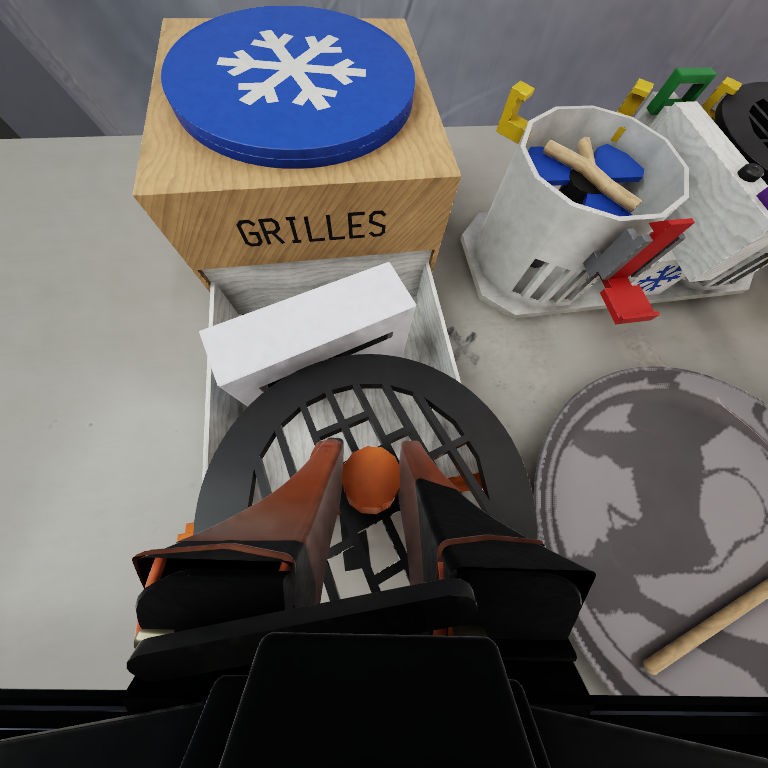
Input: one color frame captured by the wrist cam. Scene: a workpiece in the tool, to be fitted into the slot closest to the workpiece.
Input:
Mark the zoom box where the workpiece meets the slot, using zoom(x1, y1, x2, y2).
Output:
zoom(130, 280, 500, 650)
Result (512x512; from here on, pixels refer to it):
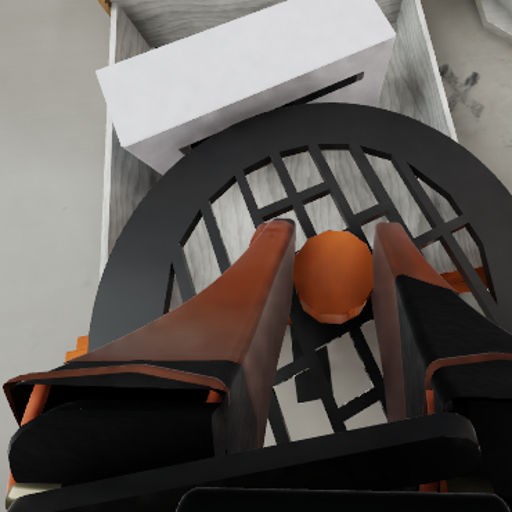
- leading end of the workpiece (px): (257, 118)
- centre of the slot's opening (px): (276, 111)
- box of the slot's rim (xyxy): [187, 74, 357, 151]
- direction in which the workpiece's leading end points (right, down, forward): [-0.44, -0.78, 0.45]
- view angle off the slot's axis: 65°
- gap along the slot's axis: 3.2 mm
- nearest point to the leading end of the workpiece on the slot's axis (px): (279, 117)
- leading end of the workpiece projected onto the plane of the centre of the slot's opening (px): (254, 111)
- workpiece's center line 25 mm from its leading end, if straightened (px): (282, 170)

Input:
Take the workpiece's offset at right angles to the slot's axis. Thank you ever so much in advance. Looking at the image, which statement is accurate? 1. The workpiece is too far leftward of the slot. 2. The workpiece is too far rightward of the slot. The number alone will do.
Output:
1

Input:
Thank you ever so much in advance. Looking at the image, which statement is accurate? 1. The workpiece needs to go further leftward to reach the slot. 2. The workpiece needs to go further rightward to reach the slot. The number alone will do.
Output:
2

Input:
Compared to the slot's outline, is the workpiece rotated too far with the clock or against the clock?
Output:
with

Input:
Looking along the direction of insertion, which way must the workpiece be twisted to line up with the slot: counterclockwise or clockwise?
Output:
counterclockwise

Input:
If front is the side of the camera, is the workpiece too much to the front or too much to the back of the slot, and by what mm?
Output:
Too much to the front, 8.9 mm.

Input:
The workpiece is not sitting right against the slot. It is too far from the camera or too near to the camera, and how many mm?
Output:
Too near to the camera, by 8.9 mm.

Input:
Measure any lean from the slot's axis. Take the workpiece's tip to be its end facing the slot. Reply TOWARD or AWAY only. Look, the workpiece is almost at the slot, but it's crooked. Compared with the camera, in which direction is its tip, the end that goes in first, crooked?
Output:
AWAY

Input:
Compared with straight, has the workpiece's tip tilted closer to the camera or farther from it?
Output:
Farther from the camera.

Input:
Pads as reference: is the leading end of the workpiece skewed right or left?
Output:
left
